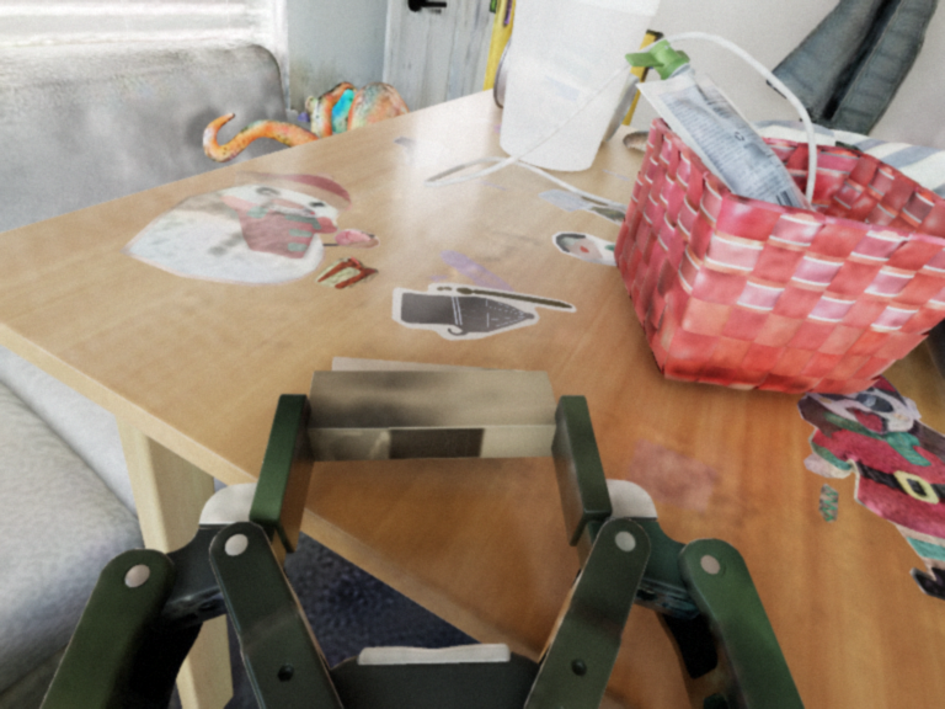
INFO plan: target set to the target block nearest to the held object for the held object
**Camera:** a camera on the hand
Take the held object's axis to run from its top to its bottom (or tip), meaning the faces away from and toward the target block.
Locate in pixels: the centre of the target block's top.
[434, 384]

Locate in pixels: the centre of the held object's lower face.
[433, 429]

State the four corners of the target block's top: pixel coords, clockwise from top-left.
[332, 354], [526, 369], [538, 415], [324, 402]

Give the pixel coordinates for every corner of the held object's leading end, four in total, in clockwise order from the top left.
[317, 403], [539, 401], [554, 457], [307, 462]

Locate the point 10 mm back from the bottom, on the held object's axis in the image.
[434, 407]

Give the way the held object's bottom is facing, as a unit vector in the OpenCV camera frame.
[-0.09, 0.76, 0.64]

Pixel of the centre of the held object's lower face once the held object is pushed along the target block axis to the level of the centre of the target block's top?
[430, 442]

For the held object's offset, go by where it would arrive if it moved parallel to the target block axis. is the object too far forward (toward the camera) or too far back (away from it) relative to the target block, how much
too far forward, 28.3 mm

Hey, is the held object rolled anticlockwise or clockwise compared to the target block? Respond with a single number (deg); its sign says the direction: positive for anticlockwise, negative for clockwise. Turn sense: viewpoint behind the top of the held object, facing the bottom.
1

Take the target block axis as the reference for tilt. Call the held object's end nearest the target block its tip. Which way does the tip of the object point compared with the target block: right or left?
Right

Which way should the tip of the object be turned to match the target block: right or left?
Left

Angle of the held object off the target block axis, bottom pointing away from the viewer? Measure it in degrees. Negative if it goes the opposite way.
2
